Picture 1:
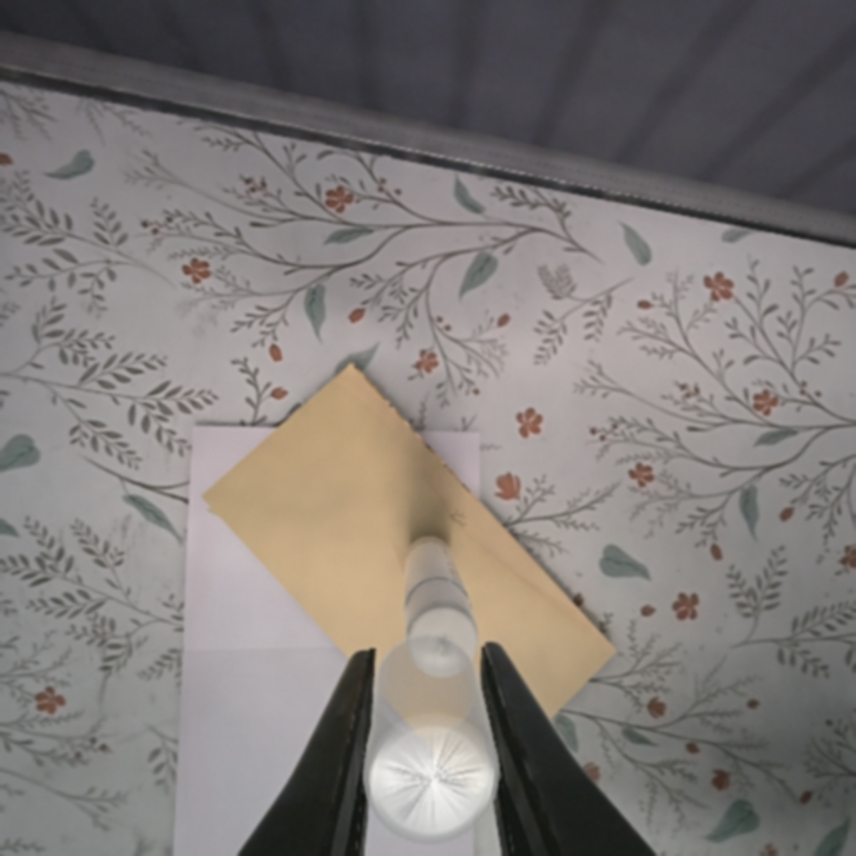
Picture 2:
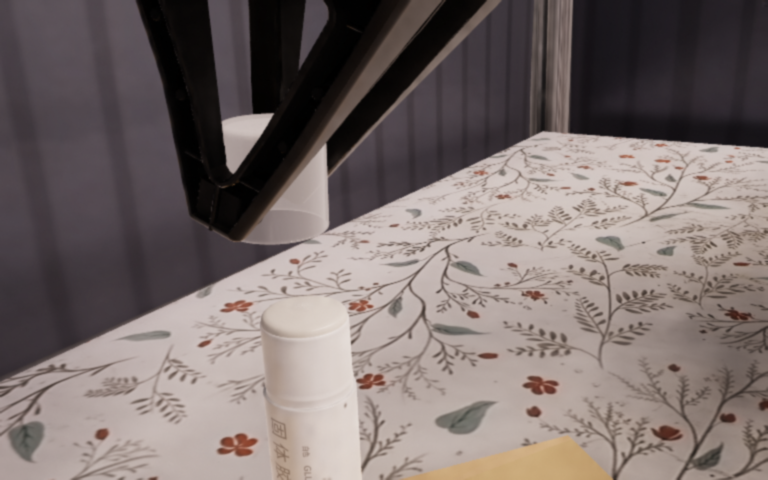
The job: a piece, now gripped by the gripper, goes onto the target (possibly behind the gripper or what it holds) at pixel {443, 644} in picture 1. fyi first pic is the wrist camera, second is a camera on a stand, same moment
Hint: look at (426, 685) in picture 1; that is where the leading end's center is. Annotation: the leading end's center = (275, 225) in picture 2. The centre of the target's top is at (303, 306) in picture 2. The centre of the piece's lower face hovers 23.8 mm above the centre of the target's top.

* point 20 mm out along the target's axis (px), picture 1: (450, 684)
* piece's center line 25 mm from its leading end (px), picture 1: (432, 778)
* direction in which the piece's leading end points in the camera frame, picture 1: [-0.04, -0.01, 1.00]
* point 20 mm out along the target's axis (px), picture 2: (297, 233)
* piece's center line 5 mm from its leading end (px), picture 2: (275, 206)
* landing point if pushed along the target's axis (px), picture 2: (284, 314)
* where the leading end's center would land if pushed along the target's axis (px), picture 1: (423, 638)
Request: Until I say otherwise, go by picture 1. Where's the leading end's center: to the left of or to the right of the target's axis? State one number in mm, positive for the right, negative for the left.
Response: -5.9
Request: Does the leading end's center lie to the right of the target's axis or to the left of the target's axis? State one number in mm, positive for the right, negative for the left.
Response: -5.9
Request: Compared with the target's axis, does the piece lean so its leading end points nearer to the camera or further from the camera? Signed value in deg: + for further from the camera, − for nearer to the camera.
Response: -3
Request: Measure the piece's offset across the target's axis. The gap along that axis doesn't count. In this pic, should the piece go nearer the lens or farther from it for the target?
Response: Farther
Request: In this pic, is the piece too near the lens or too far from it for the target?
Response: Too near
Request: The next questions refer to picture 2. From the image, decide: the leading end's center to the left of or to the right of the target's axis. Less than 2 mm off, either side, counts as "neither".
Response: left
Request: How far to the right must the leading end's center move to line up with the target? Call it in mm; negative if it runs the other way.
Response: 5.1
